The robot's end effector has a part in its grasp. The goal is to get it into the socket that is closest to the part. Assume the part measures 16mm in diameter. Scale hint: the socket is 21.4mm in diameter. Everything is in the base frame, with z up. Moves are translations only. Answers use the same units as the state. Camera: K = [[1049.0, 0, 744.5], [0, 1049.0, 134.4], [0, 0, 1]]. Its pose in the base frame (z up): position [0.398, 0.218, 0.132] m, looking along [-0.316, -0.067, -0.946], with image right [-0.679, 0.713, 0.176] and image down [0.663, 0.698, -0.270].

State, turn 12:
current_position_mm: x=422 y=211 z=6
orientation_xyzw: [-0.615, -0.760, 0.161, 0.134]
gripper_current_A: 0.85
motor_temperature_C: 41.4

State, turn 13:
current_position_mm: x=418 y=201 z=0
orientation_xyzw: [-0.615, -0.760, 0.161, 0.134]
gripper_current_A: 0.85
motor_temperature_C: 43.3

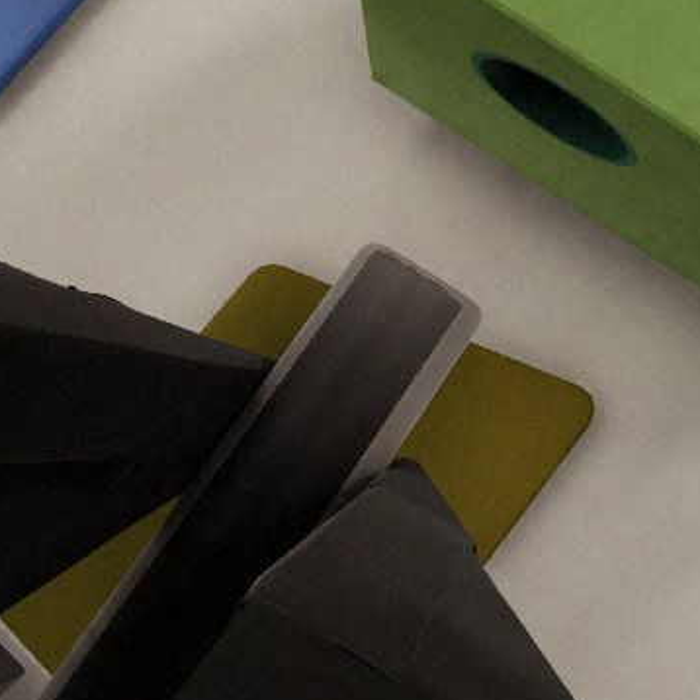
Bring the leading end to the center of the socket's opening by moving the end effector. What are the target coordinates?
x=394 y=196 z=-2
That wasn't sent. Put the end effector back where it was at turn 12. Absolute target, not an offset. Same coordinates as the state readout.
x=422 y=211 z=6
